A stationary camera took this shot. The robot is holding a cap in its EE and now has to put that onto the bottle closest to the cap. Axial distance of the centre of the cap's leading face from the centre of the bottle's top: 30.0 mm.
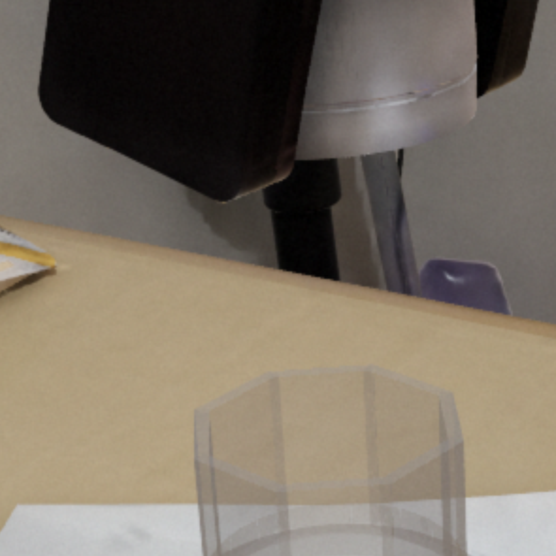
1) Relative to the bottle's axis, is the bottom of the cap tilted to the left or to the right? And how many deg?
1° left

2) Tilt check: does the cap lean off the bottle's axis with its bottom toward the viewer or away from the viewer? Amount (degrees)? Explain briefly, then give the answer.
If it were straight, the cap would be seen about 71° from end-on
It's seen about 76° from end-on
Its tail end leans 76 - 71 = 5° away from the viewer, so its bottom points toward the viewer
Final answer: 5° toward

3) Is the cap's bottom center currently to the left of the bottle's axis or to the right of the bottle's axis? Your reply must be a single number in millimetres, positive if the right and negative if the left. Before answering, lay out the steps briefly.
Bottom at (297, 111), bottle at (326, 424)
Gap along the axis ≈ 30.0 mm
Pushed straight on, it lands at (316, 411)
Its miss has a component of 9.3 px to the left
Scale that way ≈ 10.56 px/mm
Offset = 9.3 / 10.56 = 0.9 mm
Final answer: -0.9

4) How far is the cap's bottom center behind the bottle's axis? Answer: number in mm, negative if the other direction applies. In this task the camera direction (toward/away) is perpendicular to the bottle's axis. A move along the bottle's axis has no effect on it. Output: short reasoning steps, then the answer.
Bottom at (297, 111), bottle at (326, 424)
Gap along the axis ≈ 30.0 mm
Pushed straight on, it lands at (316, 411)
Its miss has a component of 13.7 px away from the viewer
Scale that way ≈ 4.77 px/mm
Offset = 13.7 / 4.77 = 2.9 mm
Final answer: 2.9

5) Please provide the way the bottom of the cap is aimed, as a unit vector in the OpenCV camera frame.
[0.02, 0.92, 0.39]

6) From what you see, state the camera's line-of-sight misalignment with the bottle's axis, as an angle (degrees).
63

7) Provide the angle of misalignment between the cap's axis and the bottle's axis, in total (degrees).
5
